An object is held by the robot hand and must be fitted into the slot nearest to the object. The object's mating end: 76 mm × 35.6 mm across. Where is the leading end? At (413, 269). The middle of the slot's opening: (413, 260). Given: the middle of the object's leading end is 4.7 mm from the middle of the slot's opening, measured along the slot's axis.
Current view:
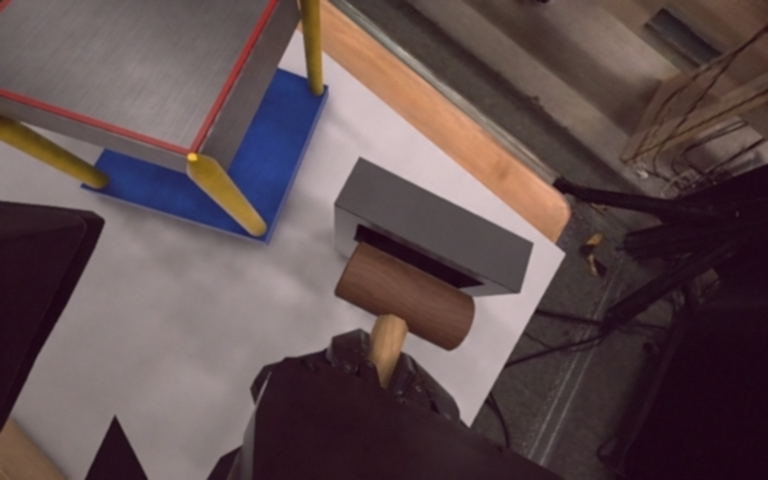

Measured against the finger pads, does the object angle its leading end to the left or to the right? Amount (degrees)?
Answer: 0 deg
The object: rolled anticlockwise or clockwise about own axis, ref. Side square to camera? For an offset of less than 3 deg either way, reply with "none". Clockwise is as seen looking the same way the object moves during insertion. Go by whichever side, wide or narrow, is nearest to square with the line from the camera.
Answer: Clockwise
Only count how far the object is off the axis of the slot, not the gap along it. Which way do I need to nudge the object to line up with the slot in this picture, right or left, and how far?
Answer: Left, 2.6 mm
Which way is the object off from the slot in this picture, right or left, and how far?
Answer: Right, 2.6 mm
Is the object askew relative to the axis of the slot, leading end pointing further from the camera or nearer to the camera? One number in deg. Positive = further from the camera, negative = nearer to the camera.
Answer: 10
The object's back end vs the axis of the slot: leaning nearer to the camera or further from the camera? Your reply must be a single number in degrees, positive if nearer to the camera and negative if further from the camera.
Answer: 10
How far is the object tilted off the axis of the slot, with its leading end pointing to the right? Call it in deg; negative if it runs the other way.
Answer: 0
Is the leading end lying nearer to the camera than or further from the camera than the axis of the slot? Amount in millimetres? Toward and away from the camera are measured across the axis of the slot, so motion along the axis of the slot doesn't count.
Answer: Unclear from this view: probably between 3.0 mm further and 13.0 mm further. I'd look again from closer, or from another side.
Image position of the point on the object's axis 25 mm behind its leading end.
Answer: (399, 306)
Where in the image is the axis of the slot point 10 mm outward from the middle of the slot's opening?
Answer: (407, 274)
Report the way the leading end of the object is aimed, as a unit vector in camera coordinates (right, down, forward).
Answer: [0.39, -0.81, 0.44]
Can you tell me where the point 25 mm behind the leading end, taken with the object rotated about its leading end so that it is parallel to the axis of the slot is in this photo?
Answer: (398, 307)
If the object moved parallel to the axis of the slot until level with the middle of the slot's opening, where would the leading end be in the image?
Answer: (416, 263)
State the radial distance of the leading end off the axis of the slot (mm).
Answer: 4.8
